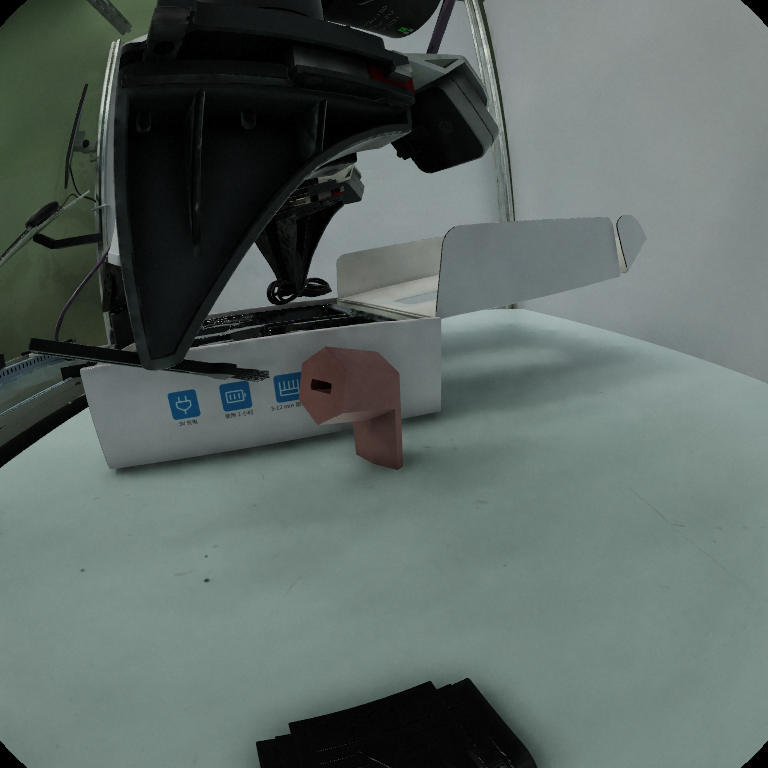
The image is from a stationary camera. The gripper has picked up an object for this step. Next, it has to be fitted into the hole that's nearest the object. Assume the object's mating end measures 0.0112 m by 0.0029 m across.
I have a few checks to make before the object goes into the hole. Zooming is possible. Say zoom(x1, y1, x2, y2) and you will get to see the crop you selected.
zoom(160, 250, 390, 480)
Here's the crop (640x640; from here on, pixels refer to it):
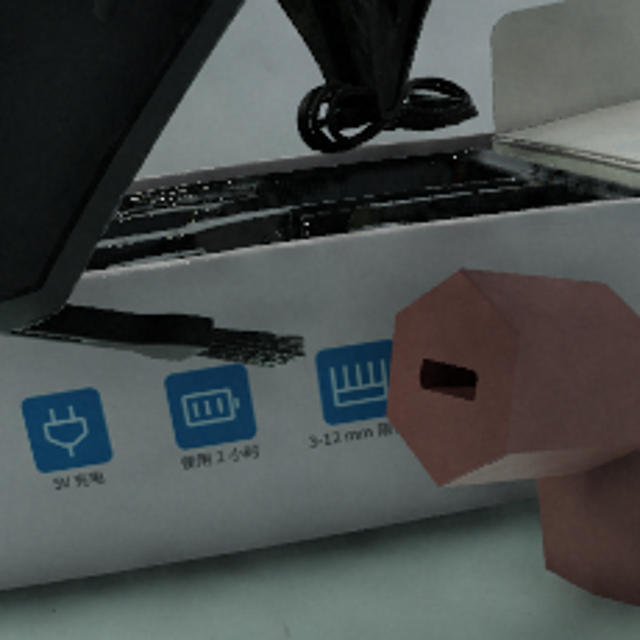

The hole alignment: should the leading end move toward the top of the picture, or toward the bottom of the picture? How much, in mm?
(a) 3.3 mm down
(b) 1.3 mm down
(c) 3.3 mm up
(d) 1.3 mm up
a

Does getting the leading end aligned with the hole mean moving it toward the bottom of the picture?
Yes

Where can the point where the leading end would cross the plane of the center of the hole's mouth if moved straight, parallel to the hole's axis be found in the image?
(460, 355)

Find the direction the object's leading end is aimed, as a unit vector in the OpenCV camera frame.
[0.75, 0.11, 0.65]

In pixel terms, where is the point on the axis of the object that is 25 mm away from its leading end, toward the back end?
(98, 327)

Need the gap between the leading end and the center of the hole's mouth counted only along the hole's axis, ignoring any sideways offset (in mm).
27.9 mm

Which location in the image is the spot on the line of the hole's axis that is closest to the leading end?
(281, 379)

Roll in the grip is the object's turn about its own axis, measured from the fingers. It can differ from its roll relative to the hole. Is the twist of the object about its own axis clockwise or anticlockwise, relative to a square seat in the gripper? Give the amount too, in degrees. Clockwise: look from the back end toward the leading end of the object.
Anticlockwise, 15°

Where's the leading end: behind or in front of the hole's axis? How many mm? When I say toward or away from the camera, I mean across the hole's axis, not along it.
In front, 2.9 mm

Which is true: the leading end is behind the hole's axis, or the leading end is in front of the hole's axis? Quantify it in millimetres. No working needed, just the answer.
In front, 2.9 mm

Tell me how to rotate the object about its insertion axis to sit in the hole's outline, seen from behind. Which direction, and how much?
Clockwise, 15 degrees

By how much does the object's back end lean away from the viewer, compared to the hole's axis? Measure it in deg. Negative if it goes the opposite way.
10

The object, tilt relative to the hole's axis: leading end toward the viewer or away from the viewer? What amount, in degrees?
Toward, 10°

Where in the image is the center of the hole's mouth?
(447, 379)

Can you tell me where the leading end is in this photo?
(293, 353)

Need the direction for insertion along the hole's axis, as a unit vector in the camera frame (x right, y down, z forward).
[0.63, 0.00, 0.77]
